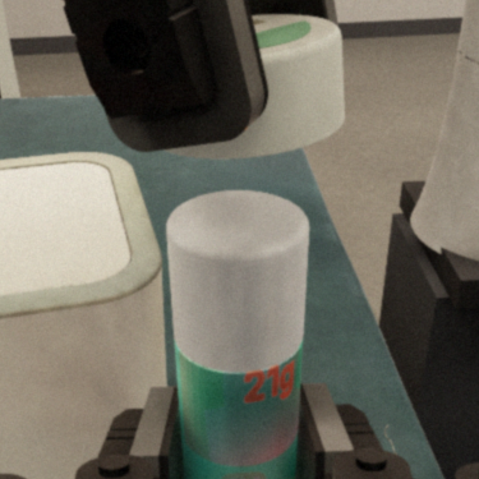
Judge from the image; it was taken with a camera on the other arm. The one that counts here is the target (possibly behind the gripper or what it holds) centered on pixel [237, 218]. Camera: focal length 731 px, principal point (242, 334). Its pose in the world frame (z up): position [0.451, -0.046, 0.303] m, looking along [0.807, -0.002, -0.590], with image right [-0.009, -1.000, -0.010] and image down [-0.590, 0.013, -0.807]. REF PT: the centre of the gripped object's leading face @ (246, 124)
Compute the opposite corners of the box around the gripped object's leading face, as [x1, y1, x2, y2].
[149, 96, 344, 159]
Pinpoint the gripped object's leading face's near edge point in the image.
(247, 158)
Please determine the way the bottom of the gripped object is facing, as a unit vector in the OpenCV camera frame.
[0.09, 0.83, 0.55]
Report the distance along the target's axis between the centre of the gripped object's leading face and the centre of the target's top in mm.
14.9 mm
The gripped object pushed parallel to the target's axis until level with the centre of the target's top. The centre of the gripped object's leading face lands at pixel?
(247, 207)
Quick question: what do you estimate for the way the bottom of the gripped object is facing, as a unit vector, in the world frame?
[-0.05, -0.08, -1.00]
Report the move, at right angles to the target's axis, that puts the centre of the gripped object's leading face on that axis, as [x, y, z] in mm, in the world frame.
[-4.0, 1.7, 0.0]
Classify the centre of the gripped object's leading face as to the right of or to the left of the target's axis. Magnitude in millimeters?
1.6 mm right
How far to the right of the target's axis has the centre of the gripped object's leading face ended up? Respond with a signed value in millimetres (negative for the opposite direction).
+1.6
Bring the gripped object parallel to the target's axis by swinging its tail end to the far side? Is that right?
No
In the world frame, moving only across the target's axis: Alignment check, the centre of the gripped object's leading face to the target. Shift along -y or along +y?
+y
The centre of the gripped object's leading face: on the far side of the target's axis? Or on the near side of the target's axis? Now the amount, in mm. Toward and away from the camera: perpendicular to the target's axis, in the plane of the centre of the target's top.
4.0 mm to the far side
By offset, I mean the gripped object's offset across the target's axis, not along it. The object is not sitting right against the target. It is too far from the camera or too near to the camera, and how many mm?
Too far from the camera, by 4.0 mm.
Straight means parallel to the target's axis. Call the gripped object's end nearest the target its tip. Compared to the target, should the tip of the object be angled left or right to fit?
Left.
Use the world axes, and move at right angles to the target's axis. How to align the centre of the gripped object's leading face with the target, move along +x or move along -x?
-x
